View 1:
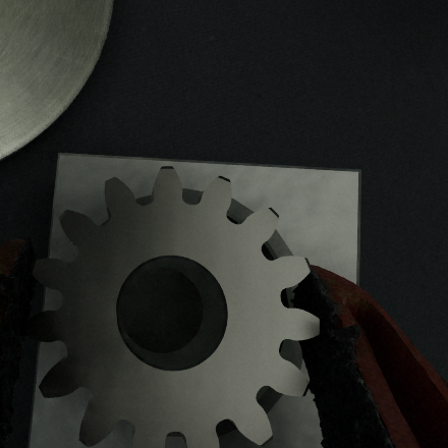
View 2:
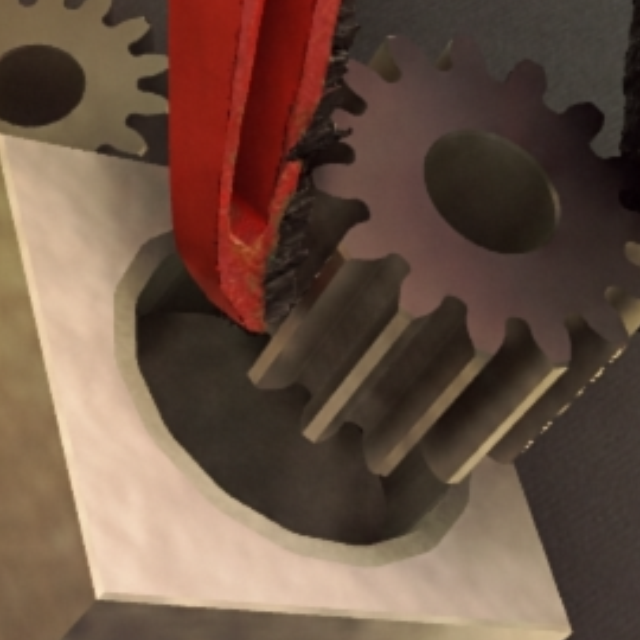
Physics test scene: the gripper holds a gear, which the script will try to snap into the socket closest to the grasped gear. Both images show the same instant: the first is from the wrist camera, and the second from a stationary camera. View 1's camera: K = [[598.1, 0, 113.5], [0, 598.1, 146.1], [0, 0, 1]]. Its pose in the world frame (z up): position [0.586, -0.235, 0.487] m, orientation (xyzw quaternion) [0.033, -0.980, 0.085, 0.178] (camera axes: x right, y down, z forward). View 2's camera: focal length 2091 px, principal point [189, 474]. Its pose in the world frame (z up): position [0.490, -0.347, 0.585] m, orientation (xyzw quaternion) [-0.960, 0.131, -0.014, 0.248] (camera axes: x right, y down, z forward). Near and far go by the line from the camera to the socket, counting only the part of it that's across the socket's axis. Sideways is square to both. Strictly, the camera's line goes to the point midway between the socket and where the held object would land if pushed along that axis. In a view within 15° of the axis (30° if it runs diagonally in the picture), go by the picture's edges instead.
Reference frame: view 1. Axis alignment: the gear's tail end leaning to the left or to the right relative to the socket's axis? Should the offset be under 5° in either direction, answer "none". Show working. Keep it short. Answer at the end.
Leading end at [161, 309]
20 mm back along its center line: [169, 311]
If it were straight, that would be at [145, 320]
The difference has a component of 23.3 px to the right
At about 6.61 px/mm, that's 23.3 / 6.61 = 3.5 mm
Its tail end leans asin(3.5 / 20) = 10° that way, so its leading end points to the left
So: Right
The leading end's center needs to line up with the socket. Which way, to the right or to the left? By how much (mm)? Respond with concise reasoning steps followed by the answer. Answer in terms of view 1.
Leading end at [161, 309], socket at [184, 308]
Gap along the axis ≈ 14.8 mm
Pushed straight in, it lands at [169, 303]
Its miss has a component of 15.0 px to the left
Scale that way ≈ 4.86 px/mm
Offset = 15.0 / 4.86 = 3.1 mm
So: Right, 3.1 mm
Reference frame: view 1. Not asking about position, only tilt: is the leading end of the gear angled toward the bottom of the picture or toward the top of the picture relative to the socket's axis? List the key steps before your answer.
Leading end at [161, 309]
20 mm back along its center line: [169, 311]
If it were straight, that would be at [145, 320]
The difference has a component of 9.1 px toward the top of the picture
At about 6.87 px/mm, that's 9.1 / 6.87 = 1.3 mm
Its tail end leans asin(1.3 / 20) = 4° that way, so its leading end points toward the bottom of the picture
So: Down
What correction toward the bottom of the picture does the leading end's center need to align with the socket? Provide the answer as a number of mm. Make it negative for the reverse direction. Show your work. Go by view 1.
Leading end at [161, 309], socket at [184, 308]
Gap along the axis ≈ 14.8 mm
Pushed straight in, it lands at [169, 303]
Its miss has a component of 5.1 px toward the top of the picture
Scale that way ≈ 5.01 px/mm
Offset = 5.1 / 5.01 = 1.0 mm
So: 1.0
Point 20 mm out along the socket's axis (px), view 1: [175, 318]
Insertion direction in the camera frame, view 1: [0.19, 0.18, 0.96]
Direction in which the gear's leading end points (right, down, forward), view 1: [0.02, 0.25, 0.97]
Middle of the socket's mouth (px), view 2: [298, 385]
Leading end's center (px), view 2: [390, 320]
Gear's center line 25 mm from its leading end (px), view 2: [491, 192]
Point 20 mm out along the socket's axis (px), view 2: [391, 284]
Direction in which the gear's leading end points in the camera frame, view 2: [-0.34, 0.47, 0.81]
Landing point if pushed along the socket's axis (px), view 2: [322, 394]
